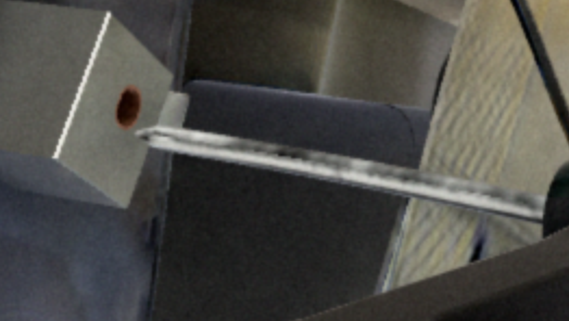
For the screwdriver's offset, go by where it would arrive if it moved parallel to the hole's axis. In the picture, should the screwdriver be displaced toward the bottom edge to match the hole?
No
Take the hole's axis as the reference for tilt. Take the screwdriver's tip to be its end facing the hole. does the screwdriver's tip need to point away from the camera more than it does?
no
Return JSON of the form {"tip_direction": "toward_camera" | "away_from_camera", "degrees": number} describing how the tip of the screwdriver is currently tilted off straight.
{"tip_direction": "away_from_camera", "degrees": 15}
